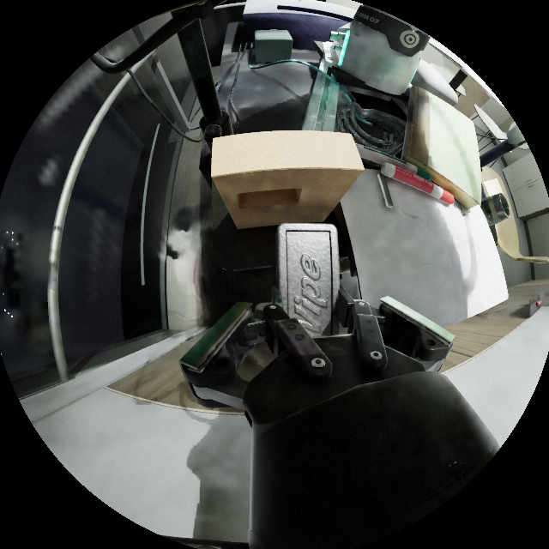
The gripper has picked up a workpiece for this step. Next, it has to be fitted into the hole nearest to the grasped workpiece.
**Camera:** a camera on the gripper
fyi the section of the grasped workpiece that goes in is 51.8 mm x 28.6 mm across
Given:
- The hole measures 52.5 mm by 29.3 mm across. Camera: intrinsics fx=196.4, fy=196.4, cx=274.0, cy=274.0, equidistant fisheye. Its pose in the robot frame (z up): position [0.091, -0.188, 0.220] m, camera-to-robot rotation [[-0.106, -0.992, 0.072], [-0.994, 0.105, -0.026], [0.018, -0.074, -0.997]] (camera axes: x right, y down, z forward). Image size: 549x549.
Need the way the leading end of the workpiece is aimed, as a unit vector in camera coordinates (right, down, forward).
[-0.02, -1.00, 0.04]
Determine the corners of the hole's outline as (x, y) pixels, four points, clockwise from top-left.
[234, 194], [303, 188], [297, 203], [239, 209]
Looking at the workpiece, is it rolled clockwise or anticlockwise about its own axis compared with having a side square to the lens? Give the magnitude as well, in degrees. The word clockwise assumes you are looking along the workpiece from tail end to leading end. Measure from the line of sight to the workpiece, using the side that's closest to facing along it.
10 deg clockwise
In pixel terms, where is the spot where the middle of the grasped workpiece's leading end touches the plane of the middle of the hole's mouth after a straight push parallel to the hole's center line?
[301, 204]
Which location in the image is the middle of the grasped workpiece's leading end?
[304, 226]
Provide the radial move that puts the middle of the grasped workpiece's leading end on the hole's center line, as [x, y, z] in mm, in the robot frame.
[0.0, 29.6, 16.8]
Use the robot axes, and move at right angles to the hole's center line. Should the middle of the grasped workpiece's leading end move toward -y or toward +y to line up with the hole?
+y
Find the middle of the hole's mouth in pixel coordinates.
[268, 198]
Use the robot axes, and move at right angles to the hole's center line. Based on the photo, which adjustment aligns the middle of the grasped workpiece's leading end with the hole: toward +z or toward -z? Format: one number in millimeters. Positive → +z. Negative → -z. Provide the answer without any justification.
+17
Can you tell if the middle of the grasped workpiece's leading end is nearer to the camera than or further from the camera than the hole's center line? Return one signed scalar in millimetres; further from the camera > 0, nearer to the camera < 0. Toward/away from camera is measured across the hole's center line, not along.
+21
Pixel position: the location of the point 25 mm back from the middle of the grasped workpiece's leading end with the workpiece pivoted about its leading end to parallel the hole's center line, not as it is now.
[308, 253]
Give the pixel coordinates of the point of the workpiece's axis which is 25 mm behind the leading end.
[306, 254]
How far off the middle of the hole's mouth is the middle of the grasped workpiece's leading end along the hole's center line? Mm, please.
21 mm
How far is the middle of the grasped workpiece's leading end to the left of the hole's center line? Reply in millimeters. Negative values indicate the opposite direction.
-27
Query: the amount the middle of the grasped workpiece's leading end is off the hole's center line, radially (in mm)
34
